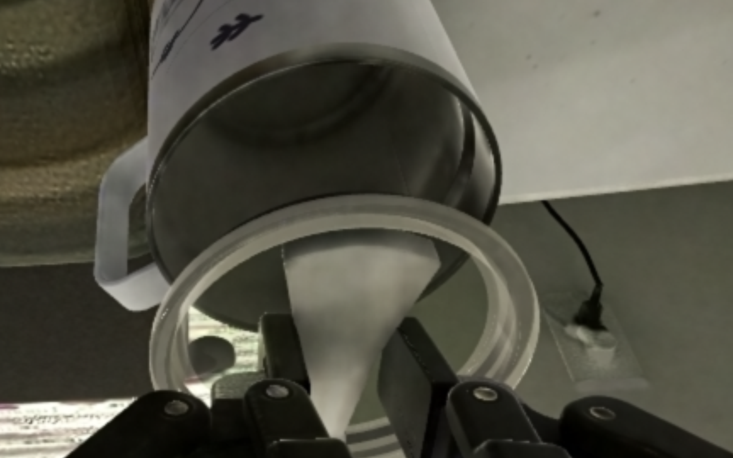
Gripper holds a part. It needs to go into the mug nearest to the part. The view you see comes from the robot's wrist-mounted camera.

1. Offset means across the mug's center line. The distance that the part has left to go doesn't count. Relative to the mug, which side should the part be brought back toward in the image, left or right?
Right

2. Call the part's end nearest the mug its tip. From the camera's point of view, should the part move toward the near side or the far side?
Toward the near side.

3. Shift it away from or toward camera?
Toward

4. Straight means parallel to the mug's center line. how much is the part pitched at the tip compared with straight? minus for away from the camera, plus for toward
-5°

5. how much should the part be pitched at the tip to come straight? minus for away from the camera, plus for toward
+5°

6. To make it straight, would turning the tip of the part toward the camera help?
Yes
